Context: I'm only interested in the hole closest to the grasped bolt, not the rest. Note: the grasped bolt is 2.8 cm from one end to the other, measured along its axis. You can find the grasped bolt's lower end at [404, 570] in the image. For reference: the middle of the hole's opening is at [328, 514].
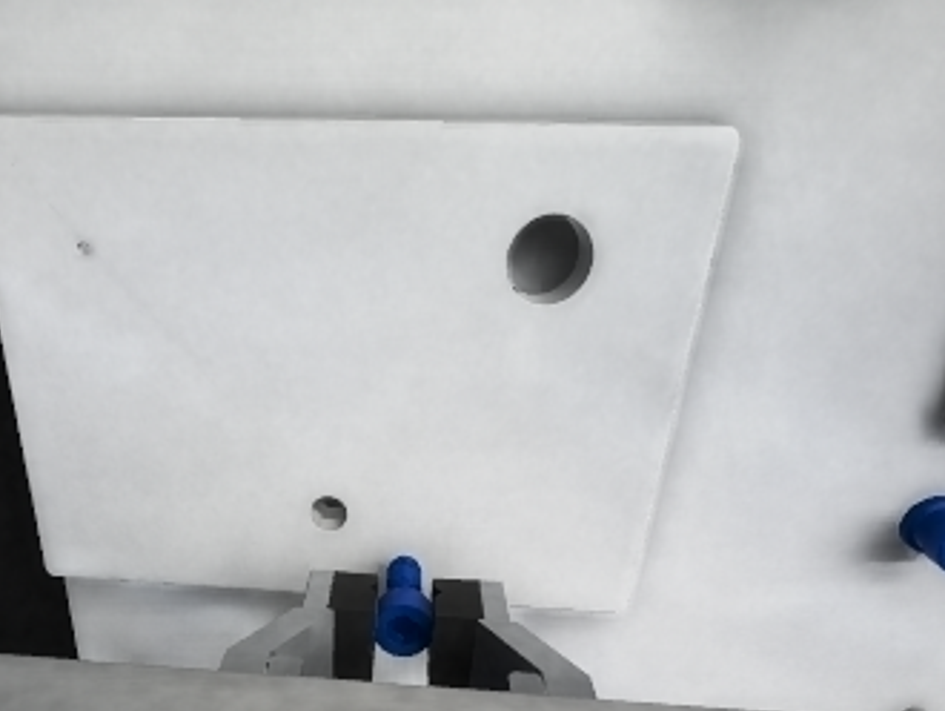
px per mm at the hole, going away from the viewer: 3.7

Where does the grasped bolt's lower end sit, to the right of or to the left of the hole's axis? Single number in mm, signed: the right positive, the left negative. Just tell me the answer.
20

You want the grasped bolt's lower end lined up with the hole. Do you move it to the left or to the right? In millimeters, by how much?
left, 20 mm
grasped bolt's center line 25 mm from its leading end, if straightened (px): [402, 629]
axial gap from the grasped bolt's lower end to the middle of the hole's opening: 6 mm

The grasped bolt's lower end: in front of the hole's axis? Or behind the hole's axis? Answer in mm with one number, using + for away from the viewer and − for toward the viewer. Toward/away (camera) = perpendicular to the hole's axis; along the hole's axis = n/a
9
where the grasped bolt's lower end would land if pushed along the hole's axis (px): [404, 559]
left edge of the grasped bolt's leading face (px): [387, 568]
